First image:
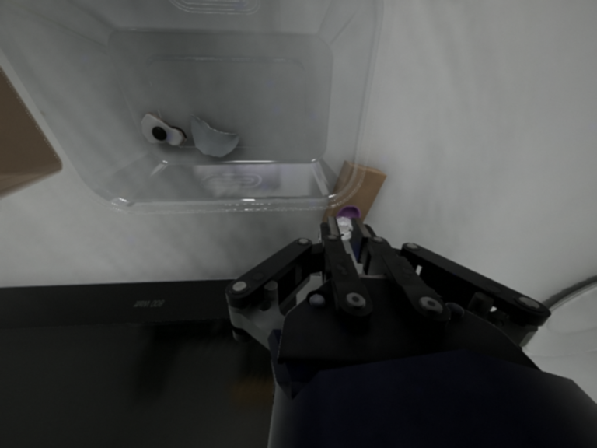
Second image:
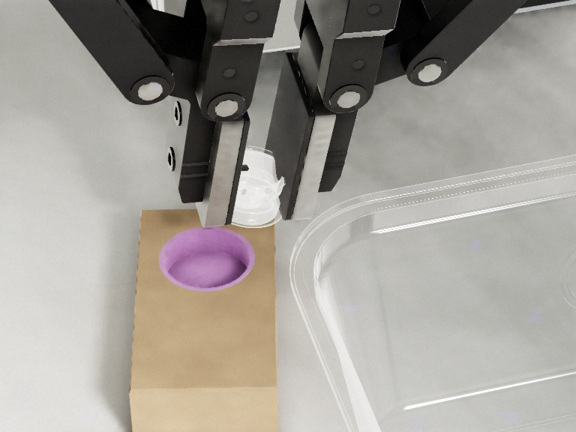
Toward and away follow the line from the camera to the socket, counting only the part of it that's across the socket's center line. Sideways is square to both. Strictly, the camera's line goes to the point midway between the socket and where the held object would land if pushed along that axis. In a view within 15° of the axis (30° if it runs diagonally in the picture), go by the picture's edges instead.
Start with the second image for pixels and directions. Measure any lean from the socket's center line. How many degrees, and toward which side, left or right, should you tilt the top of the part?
11 degrees, left
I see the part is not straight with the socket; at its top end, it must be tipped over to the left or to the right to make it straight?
It must be tipped to the left.
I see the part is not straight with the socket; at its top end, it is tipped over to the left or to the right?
It is tipped to the right.
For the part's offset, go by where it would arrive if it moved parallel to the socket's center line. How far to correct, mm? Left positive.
9.9 mm
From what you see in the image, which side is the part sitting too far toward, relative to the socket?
The right
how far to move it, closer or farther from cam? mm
closer, 0.7 mm
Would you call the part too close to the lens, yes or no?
No
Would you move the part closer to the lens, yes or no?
Yes
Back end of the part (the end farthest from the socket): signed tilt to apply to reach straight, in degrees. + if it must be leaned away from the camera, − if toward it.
-6°
